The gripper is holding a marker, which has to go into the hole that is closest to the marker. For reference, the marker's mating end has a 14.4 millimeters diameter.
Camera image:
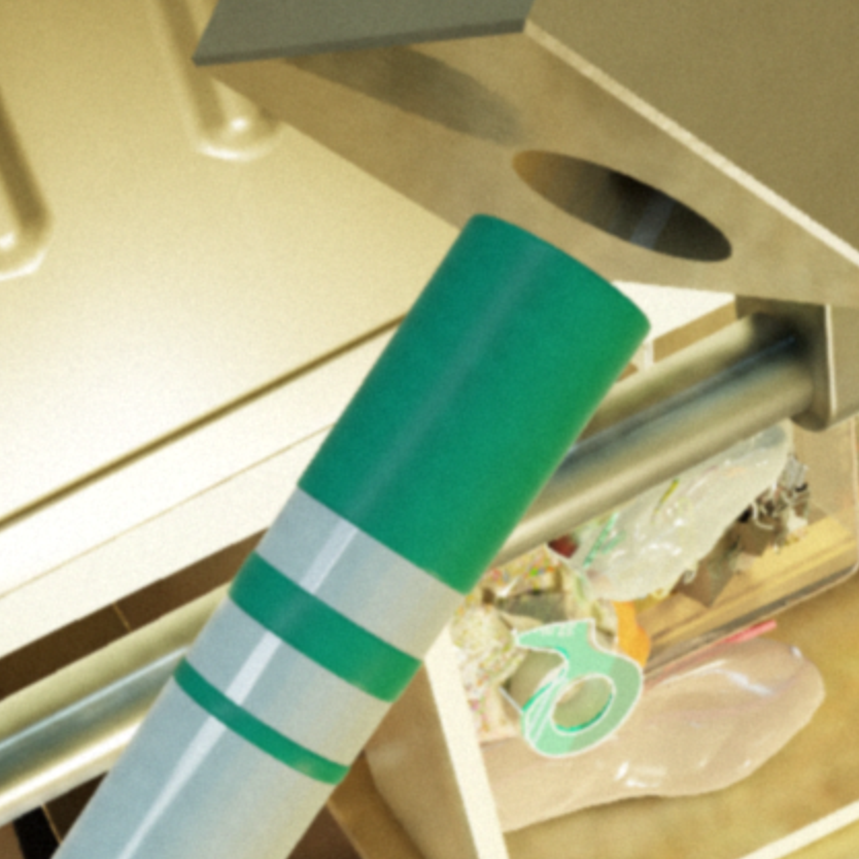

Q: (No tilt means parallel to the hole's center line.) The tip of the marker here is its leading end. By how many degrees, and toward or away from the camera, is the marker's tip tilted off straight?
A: 3 degrees, toward the camera.
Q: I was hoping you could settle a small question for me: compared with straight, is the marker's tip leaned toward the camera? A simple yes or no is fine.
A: Yes
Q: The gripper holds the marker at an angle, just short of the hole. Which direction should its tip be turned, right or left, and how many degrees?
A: Left, 7 degrees
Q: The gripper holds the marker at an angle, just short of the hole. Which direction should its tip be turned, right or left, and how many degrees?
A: Left, 7 degrees
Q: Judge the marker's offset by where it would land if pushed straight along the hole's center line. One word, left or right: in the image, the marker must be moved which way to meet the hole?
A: right
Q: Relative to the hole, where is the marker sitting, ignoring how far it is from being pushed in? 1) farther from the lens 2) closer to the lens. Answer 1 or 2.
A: 2
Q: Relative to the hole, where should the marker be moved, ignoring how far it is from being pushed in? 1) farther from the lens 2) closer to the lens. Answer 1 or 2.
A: 1
